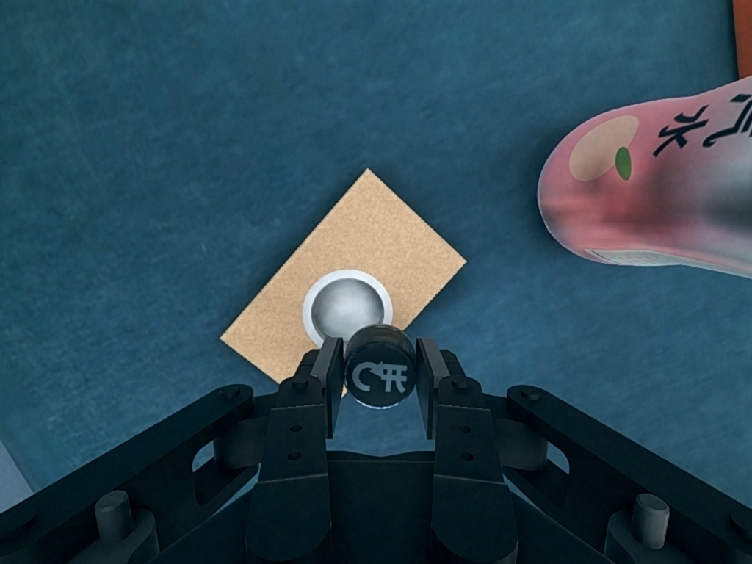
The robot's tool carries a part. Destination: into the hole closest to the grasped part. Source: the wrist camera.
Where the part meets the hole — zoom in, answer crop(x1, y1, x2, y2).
crop(260, 220, 480, 440)
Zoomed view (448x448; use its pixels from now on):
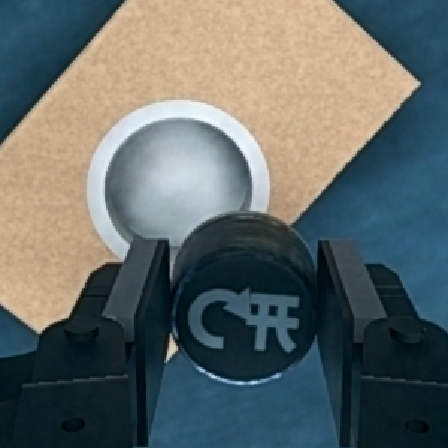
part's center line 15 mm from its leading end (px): (243, 310)
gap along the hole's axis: 21.7 mm
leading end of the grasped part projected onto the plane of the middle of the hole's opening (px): (235, 243)

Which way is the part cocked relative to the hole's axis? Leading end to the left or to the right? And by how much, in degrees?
right, 6°

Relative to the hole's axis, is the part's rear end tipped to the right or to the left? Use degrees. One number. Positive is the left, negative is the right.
+6
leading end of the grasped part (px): (244, 277)
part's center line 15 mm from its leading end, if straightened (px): (251, 305)
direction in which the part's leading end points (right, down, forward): [0.02, -0.25, 0.97]

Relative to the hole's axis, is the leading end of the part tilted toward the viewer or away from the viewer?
toward

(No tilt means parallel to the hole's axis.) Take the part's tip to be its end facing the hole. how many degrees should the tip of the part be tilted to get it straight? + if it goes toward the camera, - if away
-3°

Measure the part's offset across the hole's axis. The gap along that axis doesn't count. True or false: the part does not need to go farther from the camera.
True

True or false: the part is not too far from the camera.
False
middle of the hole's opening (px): (179, 190)
